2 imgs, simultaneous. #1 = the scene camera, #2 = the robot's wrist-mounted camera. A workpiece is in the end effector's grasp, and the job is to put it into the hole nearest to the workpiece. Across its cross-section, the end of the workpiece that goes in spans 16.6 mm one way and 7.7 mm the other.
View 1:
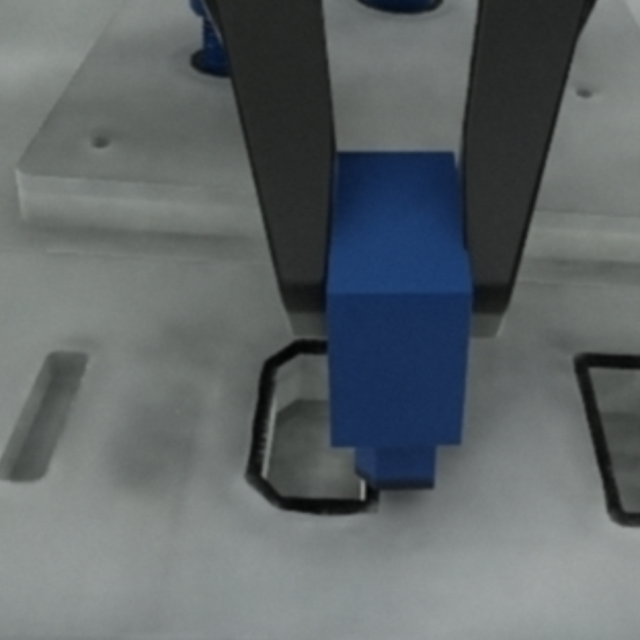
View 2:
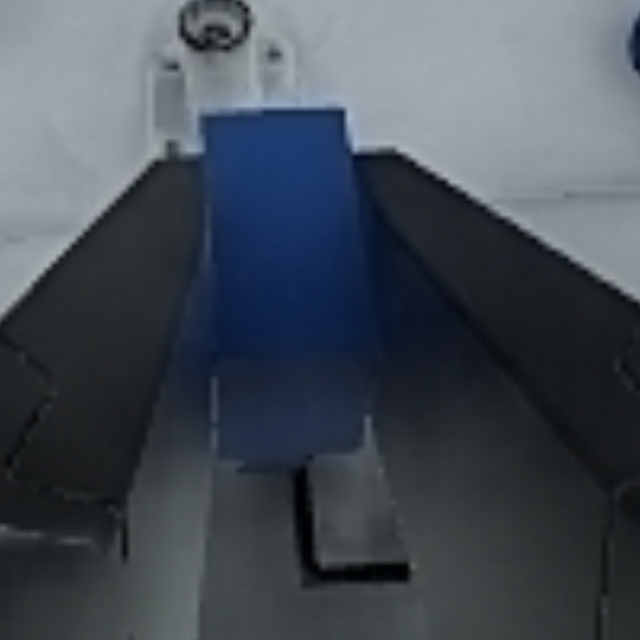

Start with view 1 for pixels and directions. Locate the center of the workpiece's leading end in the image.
(393, 421)
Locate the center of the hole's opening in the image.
(319, 417)
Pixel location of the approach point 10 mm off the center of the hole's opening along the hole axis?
(324, 352)
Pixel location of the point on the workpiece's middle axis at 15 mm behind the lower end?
(395, 312)
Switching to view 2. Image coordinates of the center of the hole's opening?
(365, 446)
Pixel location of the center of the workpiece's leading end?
(273, 377)
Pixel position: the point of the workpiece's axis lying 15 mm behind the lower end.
(279, 298)
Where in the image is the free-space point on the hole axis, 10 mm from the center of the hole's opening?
(366, 398)
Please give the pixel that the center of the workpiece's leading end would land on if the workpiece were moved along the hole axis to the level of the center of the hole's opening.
(276, 403)
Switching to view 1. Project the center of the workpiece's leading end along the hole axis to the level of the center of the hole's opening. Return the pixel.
(388, 455)
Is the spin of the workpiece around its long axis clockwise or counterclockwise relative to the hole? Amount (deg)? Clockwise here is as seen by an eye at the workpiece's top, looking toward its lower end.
1° counterclockwise
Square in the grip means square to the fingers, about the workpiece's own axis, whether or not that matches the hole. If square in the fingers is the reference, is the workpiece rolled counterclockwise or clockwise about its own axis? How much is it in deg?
1° counterclockwise
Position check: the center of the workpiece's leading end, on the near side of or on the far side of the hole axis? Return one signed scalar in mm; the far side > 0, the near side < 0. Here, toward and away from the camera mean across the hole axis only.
-4.2
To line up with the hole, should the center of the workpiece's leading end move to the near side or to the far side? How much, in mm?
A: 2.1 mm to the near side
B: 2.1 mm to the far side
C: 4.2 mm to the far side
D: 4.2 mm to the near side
C
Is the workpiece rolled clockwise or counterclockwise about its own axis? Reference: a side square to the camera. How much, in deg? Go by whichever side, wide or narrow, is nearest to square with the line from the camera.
2° counterclockwise
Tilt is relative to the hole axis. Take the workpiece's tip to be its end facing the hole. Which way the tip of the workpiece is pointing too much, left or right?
It points too much to the right.
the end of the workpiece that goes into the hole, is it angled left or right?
right
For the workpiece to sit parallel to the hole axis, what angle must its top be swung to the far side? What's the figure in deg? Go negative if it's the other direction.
-1
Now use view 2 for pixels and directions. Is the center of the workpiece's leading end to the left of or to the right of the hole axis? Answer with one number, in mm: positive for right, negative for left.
-8.0
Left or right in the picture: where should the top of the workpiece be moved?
Left
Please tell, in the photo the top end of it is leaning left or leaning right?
right
